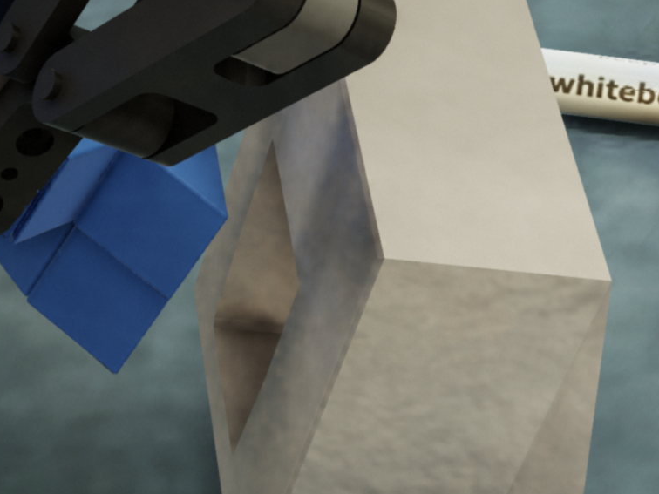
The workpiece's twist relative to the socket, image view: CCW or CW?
CCW

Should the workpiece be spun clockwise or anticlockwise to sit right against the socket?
clockwise

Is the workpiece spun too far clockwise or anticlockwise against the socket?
anticlockwise

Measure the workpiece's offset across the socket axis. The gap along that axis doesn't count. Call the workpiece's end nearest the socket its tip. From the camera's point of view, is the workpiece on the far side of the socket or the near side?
The far side

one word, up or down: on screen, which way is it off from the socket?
up

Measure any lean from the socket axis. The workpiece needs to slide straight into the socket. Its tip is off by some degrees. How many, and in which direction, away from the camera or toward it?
12 degrees, away from the camera.

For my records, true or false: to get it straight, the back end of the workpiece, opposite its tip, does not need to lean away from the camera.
False

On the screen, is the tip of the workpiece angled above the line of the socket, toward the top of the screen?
No

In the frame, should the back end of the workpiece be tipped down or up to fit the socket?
down

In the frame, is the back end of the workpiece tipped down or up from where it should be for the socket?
up
